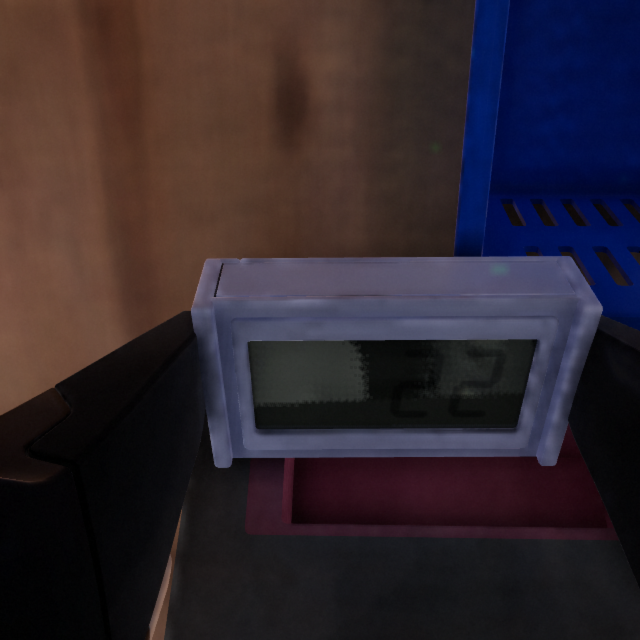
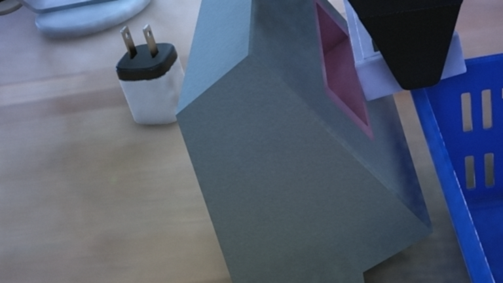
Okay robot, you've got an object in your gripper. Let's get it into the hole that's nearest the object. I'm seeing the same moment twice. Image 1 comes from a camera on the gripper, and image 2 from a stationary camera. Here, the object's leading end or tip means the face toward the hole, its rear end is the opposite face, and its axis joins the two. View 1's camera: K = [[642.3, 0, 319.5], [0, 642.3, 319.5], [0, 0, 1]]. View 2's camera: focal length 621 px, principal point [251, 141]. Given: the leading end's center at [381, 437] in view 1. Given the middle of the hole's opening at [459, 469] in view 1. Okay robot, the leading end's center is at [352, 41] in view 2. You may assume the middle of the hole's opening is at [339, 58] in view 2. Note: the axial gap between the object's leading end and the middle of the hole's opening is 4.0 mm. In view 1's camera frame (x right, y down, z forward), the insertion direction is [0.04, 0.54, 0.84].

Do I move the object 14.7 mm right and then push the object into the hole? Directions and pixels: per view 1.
No. Swing the object's rear end 5° right and 21° to the near side, pivoting on its leading end. Then make that move, and push it straight in.
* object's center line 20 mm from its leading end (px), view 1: [387, 349]
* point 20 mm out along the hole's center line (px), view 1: [478, 425]
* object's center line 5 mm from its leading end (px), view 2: [365, 37]
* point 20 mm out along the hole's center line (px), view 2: [386, 22]
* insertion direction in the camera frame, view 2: [-0.73, 0.54, 0.42]
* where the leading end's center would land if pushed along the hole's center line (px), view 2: [343, 47]
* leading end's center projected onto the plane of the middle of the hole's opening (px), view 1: [380, 445]
